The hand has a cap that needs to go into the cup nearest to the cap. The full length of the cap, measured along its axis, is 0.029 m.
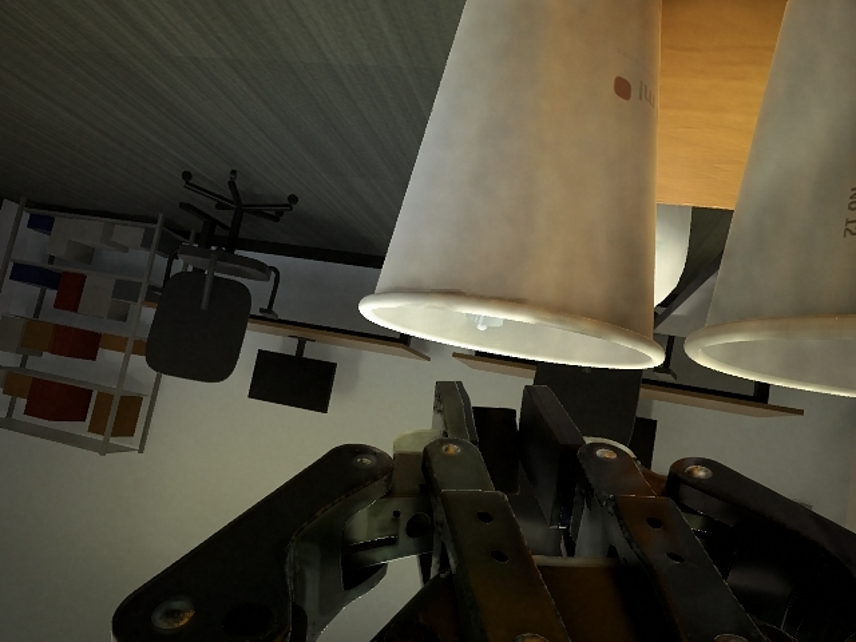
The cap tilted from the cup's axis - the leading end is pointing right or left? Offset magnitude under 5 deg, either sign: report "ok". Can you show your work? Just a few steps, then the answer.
Leading end at (488, 407)
10 mm back along its center line: (487, 442)
If it were straight, that would be at (482, 442)
The difference has a component of 4.9 px right
At about 3.54 px/mm, that's 4.9 / 3.54 = 1.4 mm
Its tail end leans asin(1.4 / 10) = 8° that way, so its leading end points left
So: Left
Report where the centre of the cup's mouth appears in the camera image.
(505, 340)
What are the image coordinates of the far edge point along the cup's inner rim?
(503, 354)
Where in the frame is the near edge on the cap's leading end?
(488, 406)
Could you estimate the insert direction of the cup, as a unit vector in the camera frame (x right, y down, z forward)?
[0.18, -0.97, 0.13]
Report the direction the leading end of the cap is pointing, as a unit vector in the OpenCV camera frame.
[0.05, -0.99, 0.16]
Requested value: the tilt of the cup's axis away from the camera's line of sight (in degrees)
83 deg
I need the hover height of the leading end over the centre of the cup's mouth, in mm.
20.3 mm
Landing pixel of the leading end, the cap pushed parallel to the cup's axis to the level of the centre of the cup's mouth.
(500, 338)
